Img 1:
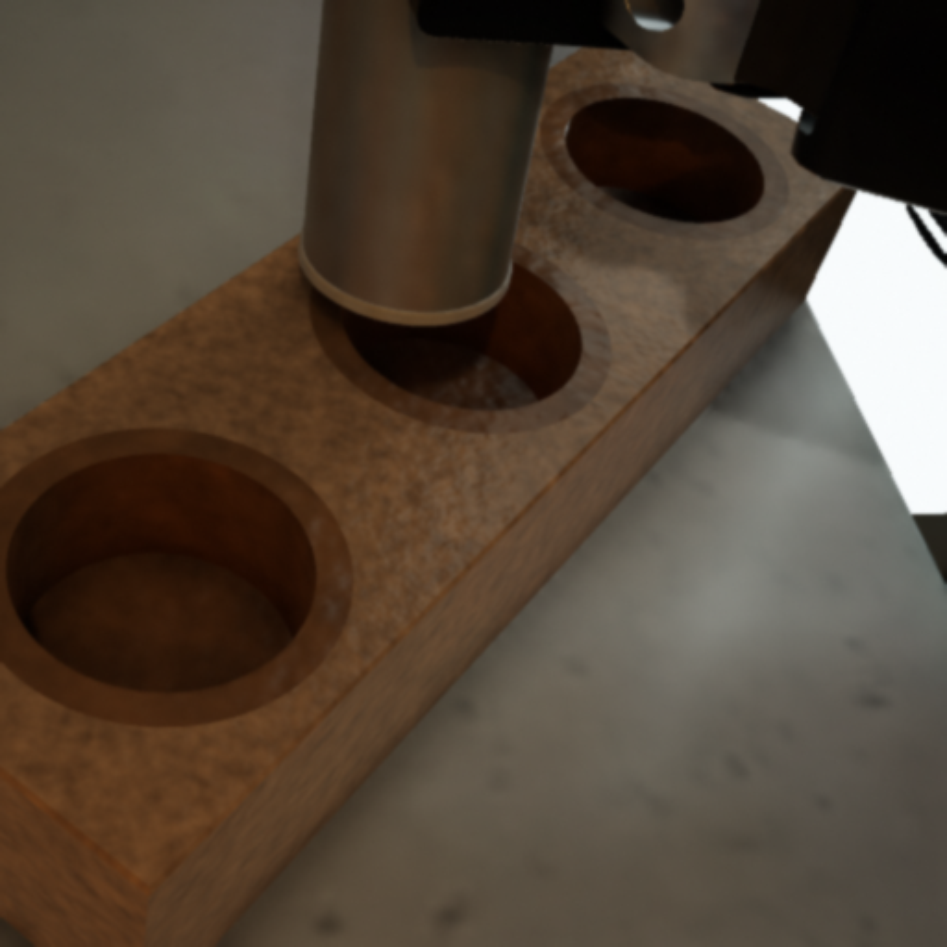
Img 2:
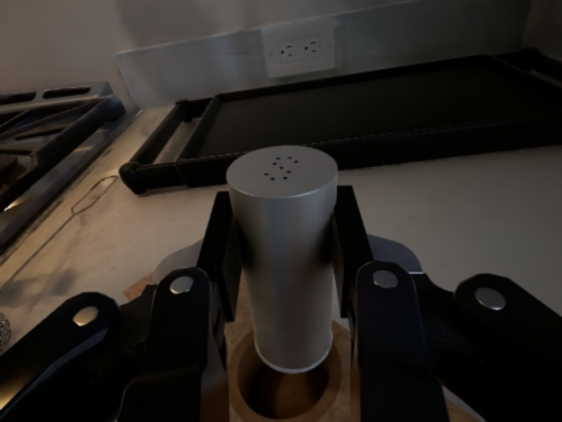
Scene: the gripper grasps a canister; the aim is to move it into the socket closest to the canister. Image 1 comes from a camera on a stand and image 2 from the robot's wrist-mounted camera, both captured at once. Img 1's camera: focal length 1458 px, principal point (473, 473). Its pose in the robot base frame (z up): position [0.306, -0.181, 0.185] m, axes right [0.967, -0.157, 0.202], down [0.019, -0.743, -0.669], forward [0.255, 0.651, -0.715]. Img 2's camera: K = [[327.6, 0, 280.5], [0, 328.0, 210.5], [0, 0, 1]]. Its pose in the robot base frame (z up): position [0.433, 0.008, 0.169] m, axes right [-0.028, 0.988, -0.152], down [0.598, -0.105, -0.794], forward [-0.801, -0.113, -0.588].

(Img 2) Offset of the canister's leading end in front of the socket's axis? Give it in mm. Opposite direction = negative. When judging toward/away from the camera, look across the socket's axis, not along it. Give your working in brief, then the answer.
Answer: Img 2: bottom at (293, 336), socket at (282, 368)
Img 1: bottom at (404, 262), socket at (462, 322)
Let g be the gap along the axis, d the offset away from img 2's camera, and s the offset to the right in img 2
s ≈ 7.5 mm
In img 2 it looks 10.3 mm out along the axis: 0.49 g + 0.87 d - 0.04 s = 10.3
In img 1 it looks 6.6 mm out along the axis: 0.76 g - 0.35 d + 0.54 s = 6.6
Solving: g = 7.1 mm, d = 8.2 mm
Final answer: -8.2
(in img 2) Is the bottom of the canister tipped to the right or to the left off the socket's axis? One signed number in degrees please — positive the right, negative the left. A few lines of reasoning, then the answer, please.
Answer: Bottom at (293, 336)
50 mm back along its center line: (286, 246)
If it were straight, that would be at (273, 251)
The difference has a component of 13.8 px to the right
At about 2.96 px/mm, that's 13.8 / 2.96 = 4.7 mm
Its tail end leans asin(4.7 / 50) = 5° that way, so its bottom points to the left
Final answer: -5
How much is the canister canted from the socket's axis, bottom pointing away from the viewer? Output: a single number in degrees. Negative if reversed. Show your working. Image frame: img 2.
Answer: Bottom at (293, 336)
50 mm back along its center line: (286, 246)
If it were straight, that would be at (273, 251)
The difference has a component of 1.2 px away from the viewer
At about 2.02 px/mm, that's 1.2 / 2.02 = 0.6 mm
Its tail end leans asin(0.6 / 50) = 1° that way, so its bottom points toward the viewer
Final answer: -1
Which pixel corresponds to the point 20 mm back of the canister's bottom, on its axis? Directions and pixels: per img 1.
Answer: (421, 148)
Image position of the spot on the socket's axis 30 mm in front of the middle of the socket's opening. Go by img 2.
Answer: (270, 325)
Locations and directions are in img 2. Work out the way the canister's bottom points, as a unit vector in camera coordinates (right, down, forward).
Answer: [0.06, 0.82, 0.57]
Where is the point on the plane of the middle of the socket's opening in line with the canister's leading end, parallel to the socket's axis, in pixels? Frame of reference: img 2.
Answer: (295, 345)
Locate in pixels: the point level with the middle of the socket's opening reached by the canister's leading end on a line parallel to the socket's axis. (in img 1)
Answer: (397, 297)
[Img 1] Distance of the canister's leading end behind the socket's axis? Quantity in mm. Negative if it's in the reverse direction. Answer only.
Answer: +2.2
